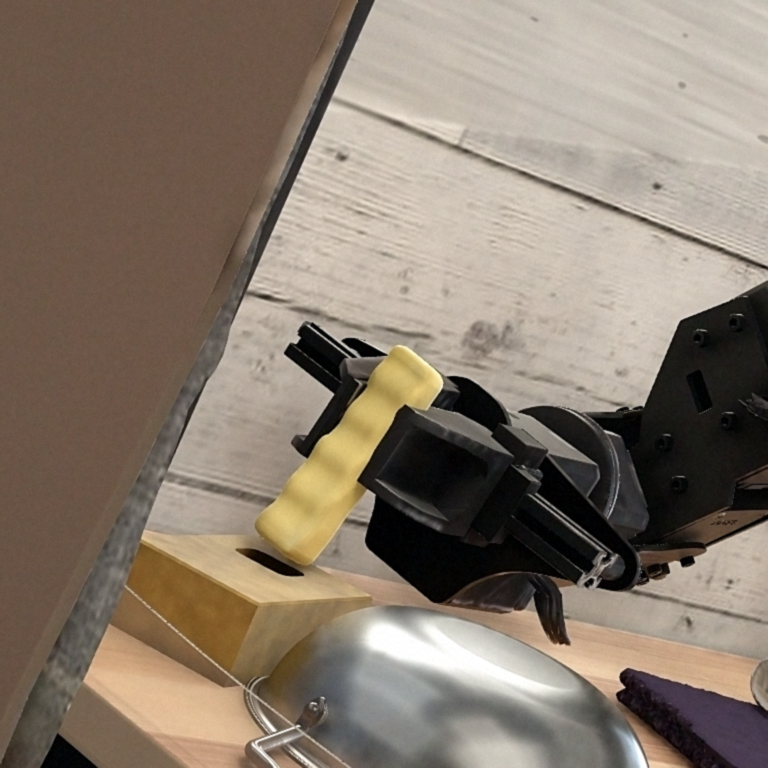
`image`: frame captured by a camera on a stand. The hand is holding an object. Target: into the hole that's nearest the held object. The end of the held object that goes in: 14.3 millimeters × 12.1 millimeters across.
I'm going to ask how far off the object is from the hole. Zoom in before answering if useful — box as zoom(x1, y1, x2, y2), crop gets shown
zoom(60, 290, 410, 640)
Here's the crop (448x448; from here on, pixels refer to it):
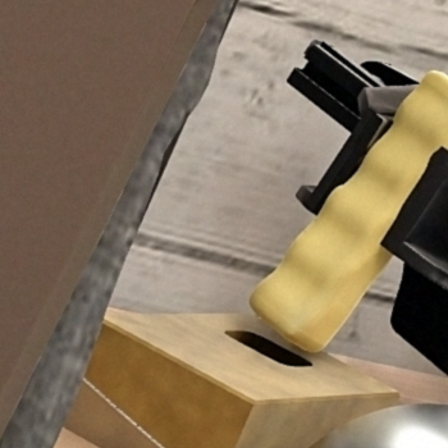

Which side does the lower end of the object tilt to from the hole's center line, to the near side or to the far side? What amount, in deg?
near side, 6°

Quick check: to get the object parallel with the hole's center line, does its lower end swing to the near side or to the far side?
far side

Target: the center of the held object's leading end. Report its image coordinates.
(279, 331)

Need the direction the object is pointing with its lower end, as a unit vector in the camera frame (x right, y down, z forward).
[-0.61, 0.80, 0.02]

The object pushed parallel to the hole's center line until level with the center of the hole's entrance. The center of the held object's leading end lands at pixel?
(272, 349)

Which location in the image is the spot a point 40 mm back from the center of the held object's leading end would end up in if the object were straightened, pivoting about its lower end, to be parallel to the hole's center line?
(365, 127)

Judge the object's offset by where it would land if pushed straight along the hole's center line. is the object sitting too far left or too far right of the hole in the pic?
too far right

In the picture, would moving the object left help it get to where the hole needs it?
Yes

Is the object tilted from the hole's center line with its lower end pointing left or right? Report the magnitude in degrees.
left, 14°

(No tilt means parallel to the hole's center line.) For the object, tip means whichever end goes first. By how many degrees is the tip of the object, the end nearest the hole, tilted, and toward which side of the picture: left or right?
14° to the left

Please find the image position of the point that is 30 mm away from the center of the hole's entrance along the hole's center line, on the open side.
(333, 196)

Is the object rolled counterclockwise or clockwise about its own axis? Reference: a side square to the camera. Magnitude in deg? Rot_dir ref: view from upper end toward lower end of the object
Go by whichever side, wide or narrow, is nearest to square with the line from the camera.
clockwise, 32°

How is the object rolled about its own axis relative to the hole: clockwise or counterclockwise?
clockwise

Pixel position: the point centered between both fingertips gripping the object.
(390, 177)

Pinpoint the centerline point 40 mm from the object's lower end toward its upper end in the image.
(414, 154)
